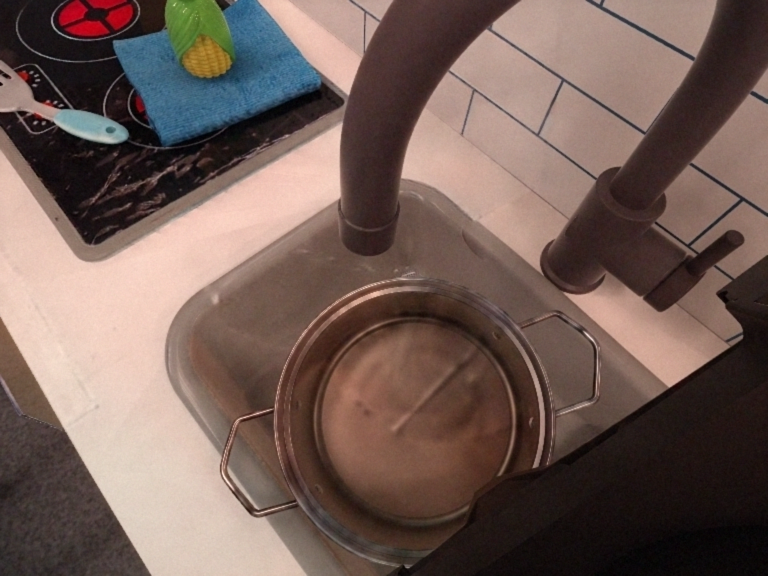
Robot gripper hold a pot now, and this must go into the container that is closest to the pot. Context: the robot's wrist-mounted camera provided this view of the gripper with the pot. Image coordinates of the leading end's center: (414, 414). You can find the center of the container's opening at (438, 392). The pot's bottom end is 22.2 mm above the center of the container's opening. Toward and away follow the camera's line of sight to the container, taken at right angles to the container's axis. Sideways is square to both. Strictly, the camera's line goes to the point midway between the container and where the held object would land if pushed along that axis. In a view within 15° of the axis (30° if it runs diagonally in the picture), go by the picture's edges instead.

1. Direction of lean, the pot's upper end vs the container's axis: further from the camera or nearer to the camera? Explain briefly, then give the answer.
Leading end at (414, 414)
30 mm back along its center line: (410, 409)
If it were straight, that would be at (423, 395)
The difference has a component of 17.9 px nearer to the camera
At about 2.72 px/mm, that's 17.9 / 2.72 = 6.6 mm
Its upper end leans asin(6.6 / 30) = 13° that way, so its leading end points further from the camera
Answer: nearer

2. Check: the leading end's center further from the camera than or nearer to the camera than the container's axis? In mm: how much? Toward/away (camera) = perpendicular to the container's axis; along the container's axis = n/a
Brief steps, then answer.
Leading end at (414, 414), container at (438, 392)
Gap along the axis ≈ 22.2 mm
Pushed straight in, it lands at (408, 425)
Its miss has a component of 44.3 px nearer to the camera
Scale that way ≈ 2.08 px/mm
Offset = 44.3 / 2.08 = 21.3 mm
Answer: 21.3 mm nearer
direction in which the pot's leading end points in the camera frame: [0.11, 0.32, 0.94]
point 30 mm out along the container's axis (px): (450, 372)
